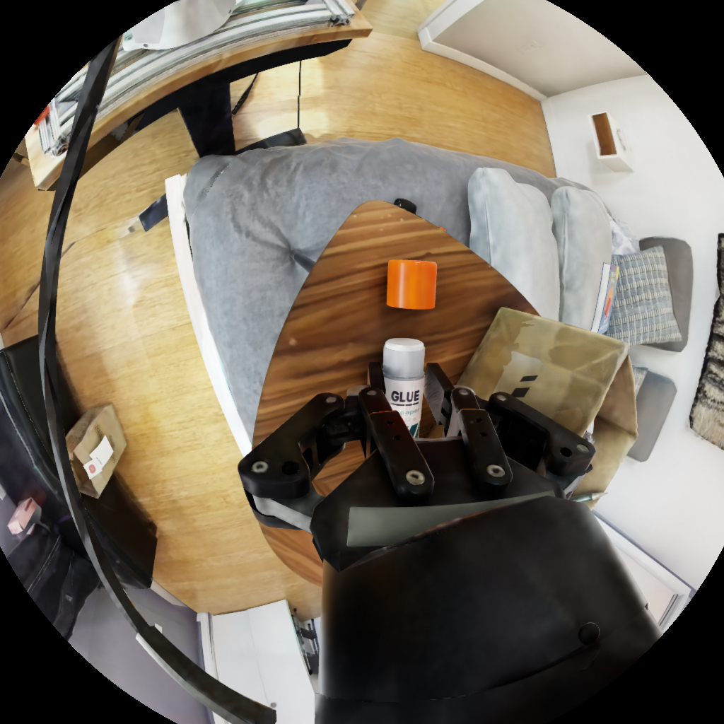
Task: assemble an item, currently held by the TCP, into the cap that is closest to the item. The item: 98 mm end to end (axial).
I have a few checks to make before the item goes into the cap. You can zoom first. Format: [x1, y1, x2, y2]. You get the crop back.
[310, 270, 480, 440]
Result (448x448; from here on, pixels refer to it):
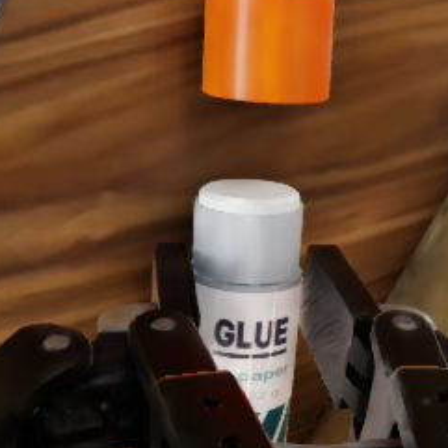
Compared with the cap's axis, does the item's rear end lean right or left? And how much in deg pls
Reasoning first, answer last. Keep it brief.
Leading end at [249, 187]
30 mm back along its center line: [242, 314]
If it were straight, that would be at [241, 311]
The difference has a component of 1.6 px right
At about 4.25 px/mm, that's 1.6 / 4.25 = 0.4 mm
Its rear end leans asin(0.4 / 30) = 1° that way, so its leading end points left
=> 1 deg right
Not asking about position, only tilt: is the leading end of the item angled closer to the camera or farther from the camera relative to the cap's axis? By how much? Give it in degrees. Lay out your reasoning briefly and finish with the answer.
Leading end at [249, 187]
30 mm back along its center line: [242, 314]
If it were straight, that would be at [241, 311]
The difference has a component of 2.2 px closer to the camera
At about 1.75 px/mm, that's 2.2 / 1.75 = 1.3 mm
Its rear end leans asin(1.3 / 30) = 2° that way, so its leading end points farther from the camera
=> 2 deg farther
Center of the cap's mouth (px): [265, 93]
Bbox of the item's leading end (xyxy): [199, 177, 300, 199]
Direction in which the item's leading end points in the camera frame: [0.01, -0.96, -0.29]
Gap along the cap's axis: 21.2 mm
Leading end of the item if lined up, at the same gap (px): [260, 189]
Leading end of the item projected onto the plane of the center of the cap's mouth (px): [254, 92]
